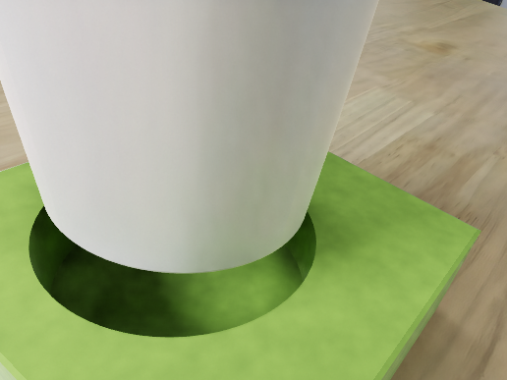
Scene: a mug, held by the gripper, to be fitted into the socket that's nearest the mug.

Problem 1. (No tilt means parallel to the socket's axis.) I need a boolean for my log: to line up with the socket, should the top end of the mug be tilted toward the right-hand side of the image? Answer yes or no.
no

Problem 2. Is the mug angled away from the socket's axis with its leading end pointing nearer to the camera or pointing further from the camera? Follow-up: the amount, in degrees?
1° nearer

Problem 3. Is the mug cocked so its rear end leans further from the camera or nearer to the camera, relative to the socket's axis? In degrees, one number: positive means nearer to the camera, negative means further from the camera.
-1

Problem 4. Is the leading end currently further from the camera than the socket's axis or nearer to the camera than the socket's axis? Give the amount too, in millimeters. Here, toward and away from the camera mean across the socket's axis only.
9.3 mm further

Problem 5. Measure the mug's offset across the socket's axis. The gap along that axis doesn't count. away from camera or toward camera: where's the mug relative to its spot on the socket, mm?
away from camera, 9.3 mm

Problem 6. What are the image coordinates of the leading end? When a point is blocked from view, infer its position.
[185, 189]

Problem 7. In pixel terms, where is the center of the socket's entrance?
[184, 225]

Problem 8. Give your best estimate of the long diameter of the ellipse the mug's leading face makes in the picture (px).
260

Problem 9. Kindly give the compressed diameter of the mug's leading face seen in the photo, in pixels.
147

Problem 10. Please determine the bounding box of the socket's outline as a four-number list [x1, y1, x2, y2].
[28, 153, 315, 337]

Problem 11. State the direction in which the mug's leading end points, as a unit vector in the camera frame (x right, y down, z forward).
[-0.21, 0.75, 0.62]

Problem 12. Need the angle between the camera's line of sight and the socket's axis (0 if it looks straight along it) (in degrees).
49

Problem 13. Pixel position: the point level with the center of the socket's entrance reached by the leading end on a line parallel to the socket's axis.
[186, 203]

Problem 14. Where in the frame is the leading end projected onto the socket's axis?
[184, 210]
